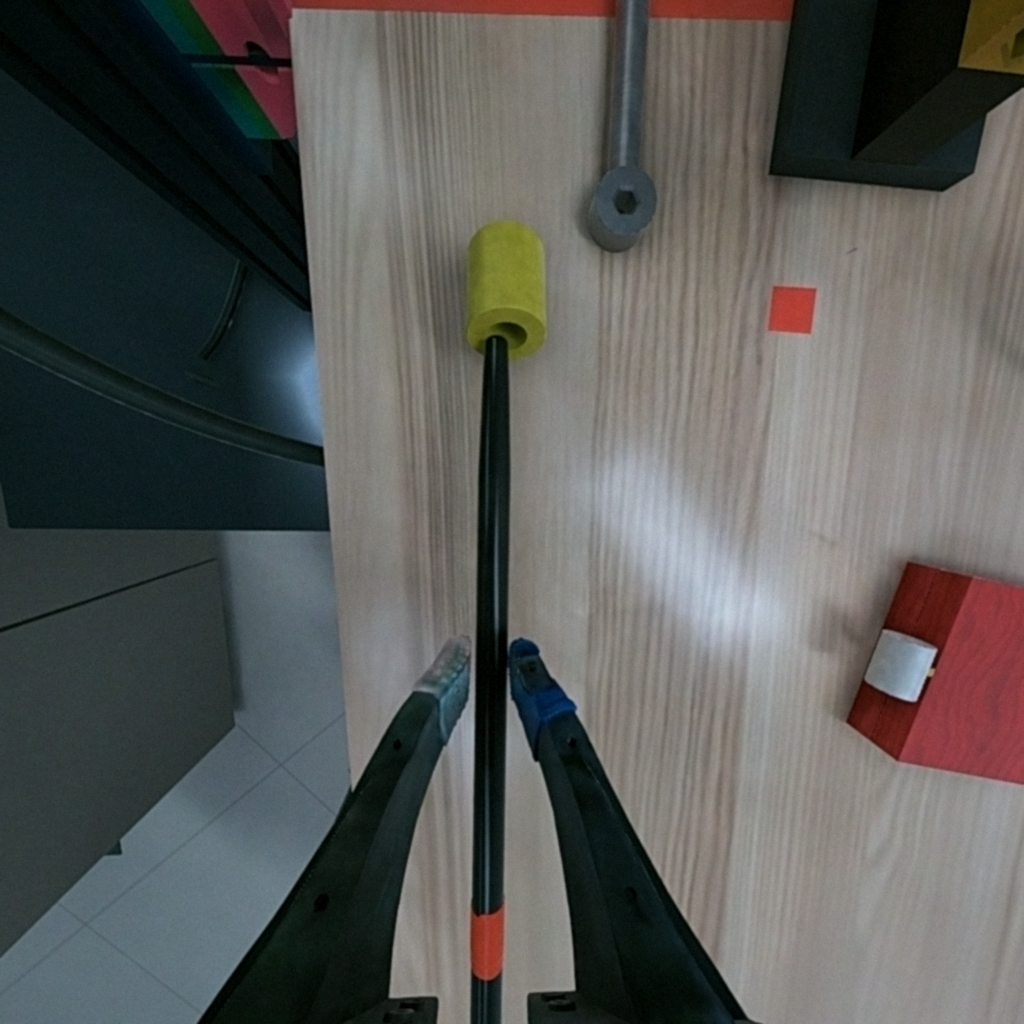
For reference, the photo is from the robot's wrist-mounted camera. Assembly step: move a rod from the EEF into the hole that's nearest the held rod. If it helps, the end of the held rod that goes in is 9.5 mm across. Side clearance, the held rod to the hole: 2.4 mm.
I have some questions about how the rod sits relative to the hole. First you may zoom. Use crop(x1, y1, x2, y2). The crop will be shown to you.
crop(410, 270, 570, 430)
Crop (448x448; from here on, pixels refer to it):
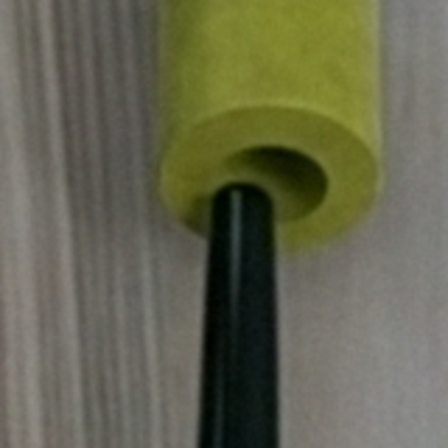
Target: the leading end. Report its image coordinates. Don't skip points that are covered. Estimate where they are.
[242, 188]
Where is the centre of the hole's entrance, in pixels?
[269, 187]
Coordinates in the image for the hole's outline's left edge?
[210, 186]
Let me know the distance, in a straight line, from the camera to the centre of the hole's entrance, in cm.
13.2 cm
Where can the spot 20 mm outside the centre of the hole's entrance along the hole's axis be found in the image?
[270, 340]
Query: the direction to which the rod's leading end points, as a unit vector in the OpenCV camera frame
[0.02, -1.00, -0.03]
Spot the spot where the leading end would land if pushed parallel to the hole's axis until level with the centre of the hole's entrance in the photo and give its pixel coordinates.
[242, 186]
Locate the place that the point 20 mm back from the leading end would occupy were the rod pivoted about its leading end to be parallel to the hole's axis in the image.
[242, 341]
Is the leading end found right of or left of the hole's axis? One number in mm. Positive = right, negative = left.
-3
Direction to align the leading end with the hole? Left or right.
Right
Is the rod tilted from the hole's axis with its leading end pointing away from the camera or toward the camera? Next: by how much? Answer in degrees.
Toward, 12 degrees
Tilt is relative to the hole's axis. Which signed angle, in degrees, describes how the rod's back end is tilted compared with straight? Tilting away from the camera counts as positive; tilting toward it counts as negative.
+12°
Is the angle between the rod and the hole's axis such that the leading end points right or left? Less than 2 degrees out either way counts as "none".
none
